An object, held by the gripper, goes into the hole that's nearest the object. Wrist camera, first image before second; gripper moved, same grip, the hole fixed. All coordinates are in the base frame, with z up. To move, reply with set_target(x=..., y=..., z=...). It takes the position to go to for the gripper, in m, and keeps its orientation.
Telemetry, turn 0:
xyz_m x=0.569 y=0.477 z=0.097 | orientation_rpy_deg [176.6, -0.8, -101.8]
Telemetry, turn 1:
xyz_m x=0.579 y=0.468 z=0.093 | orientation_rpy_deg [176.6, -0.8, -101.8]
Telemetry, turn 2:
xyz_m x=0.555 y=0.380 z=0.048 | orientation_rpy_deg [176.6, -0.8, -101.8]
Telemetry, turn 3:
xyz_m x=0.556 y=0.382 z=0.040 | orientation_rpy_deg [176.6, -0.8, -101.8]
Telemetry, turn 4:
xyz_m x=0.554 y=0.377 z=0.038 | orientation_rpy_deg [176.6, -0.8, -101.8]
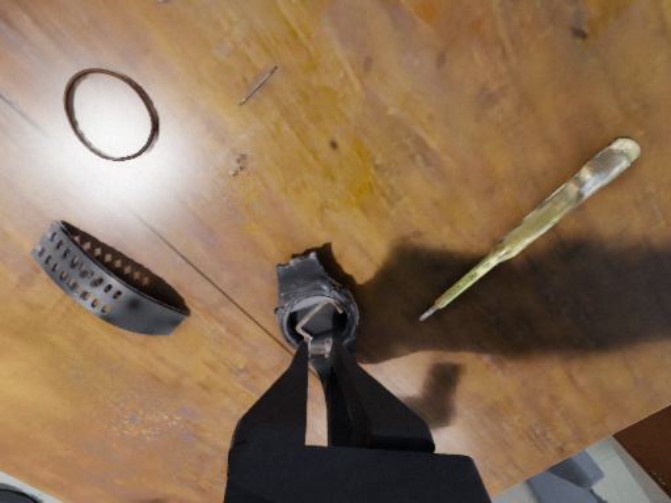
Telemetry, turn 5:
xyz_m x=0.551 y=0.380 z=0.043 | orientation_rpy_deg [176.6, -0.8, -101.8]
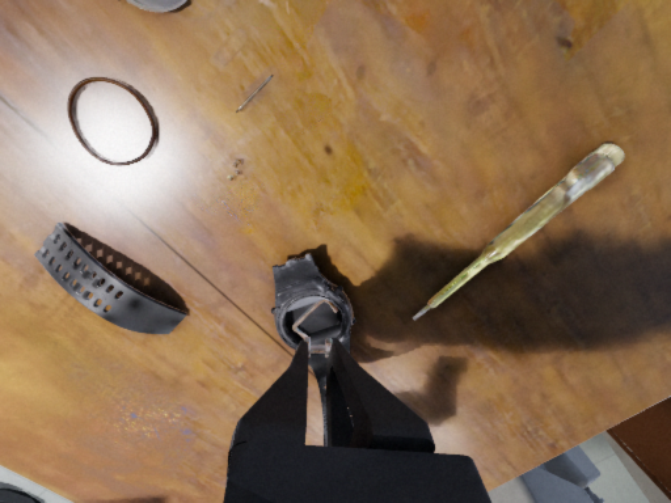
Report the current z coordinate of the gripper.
0.043
